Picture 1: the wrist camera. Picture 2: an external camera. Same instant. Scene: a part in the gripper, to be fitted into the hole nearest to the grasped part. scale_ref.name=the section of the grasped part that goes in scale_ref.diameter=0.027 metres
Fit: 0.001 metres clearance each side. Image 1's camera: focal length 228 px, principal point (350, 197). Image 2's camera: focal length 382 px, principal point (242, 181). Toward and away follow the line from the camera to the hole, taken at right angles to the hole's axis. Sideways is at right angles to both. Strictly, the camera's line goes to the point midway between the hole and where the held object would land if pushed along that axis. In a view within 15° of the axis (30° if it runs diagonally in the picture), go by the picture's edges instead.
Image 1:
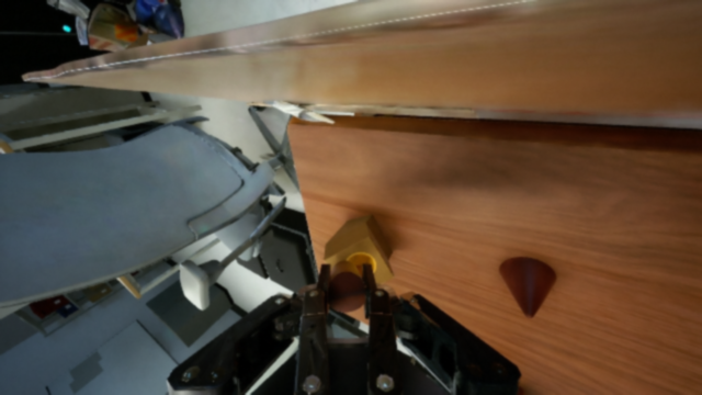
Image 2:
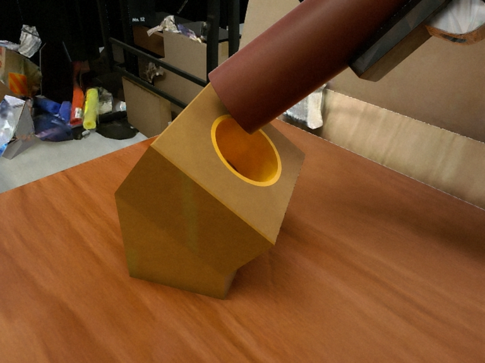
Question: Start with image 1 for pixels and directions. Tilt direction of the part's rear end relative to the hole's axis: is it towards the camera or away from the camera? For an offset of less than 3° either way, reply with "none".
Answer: Towards
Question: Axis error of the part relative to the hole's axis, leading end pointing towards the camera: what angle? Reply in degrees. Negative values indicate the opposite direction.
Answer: -27.1
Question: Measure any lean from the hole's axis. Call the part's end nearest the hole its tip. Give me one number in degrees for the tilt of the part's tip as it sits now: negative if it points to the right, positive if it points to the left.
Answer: +2.6°
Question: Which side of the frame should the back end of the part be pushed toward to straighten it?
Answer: Left
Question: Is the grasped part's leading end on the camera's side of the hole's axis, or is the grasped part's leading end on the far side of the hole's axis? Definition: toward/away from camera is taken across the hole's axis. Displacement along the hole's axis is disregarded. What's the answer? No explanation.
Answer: Far side
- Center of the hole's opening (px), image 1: (360, 266)
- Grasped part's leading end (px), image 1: (344, 274)
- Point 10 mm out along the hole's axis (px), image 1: (361, 272)
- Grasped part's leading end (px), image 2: (230, 104)
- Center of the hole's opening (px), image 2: (248, 149)
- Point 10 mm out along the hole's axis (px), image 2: (264, 133)
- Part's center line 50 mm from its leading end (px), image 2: (349, 17)
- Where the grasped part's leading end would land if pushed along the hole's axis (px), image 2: (220, 116)
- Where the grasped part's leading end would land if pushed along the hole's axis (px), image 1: (344, 270)
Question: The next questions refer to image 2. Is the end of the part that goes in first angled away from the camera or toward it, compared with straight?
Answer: toward
